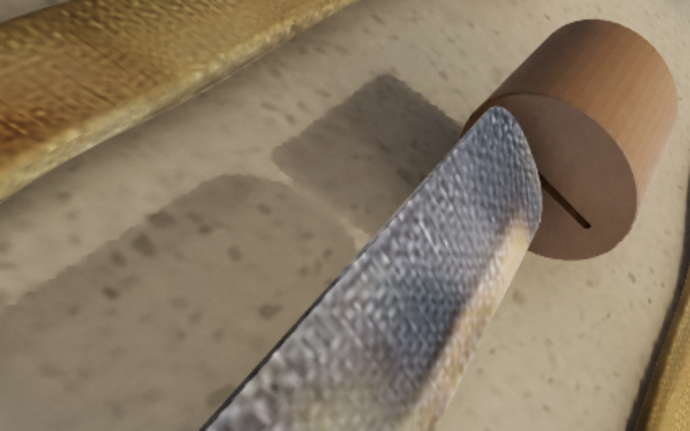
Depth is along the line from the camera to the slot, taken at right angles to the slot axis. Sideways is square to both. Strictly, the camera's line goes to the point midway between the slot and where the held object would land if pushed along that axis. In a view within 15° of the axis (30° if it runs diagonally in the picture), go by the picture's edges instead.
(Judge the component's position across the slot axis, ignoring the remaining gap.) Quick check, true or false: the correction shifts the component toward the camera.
False
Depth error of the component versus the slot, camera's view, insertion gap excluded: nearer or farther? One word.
nearer
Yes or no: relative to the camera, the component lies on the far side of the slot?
No
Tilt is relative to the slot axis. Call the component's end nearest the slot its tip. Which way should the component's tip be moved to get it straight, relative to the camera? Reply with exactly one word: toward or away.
toward
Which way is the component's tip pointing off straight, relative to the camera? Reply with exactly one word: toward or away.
away
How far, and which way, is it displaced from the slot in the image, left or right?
8.1 mm left
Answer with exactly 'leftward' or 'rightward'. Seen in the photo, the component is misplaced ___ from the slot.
leftward
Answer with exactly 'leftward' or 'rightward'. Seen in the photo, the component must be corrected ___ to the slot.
rightward
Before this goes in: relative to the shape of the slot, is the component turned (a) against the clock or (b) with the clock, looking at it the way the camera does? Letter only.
b
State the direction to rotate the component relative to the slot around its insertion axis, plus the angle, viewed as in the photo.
counterclockwise, 28°
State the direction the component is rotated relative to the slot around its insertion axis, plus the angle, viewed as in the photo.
clockwise, 28°
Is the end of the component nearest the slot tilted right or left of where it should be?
left
